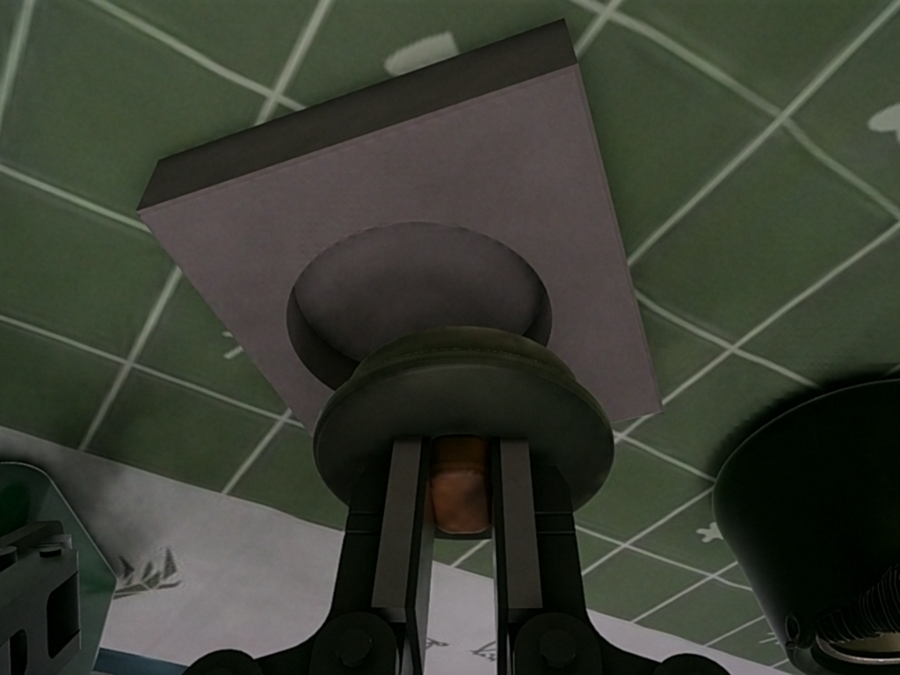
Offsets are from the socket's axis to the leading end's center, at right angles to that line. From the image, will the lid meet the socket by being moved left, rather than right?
Yes
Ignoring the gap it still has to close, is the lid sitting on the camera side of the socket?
Yes
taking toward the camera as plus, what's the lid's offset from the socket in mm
+4 mm
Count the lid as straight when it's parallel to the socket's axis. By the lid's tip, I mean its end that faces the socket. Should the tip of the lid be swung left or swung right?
It should be swung left.
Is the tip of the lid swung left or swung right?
It's swung right.
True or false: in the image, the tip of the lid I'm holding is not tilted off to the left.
True
